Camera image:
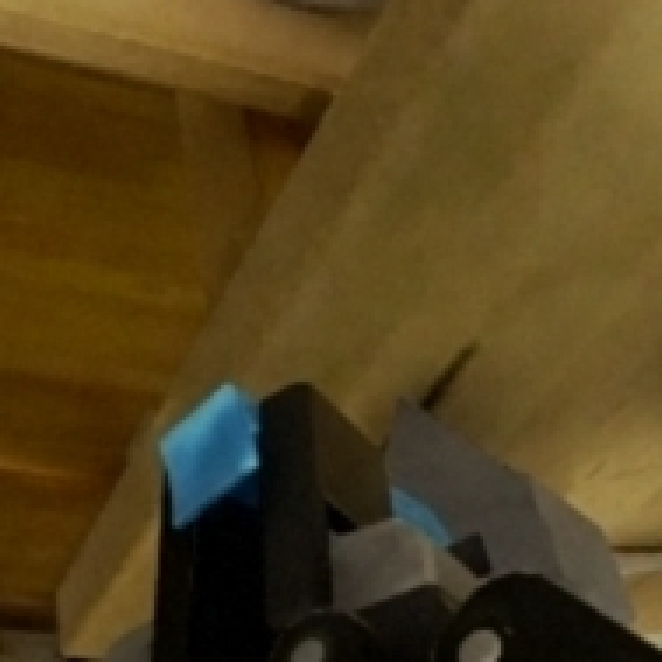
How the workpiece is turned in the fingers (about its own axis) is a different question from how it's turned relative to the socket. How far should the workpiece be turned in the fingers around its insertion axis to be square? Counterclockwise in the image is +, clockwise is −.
-14.8°
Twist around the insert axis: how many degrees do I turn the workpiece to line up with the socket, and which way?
14.1°, clockwise
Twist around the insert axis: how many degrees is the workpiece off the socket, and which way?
14.1°, counterclockwise
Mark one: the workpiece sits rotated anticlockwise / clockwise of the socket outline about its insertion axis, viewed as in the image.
anticlockwise
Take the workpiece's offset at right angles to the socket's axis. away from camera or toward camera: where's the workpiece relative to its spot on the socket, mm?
away from camera, 3 mm
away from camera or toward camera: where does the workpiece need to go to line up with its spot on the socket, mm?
toward camera, 3 mm
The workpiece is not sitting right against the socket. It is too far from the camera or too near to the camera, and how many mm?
Too far from the camera, by 3 mm.
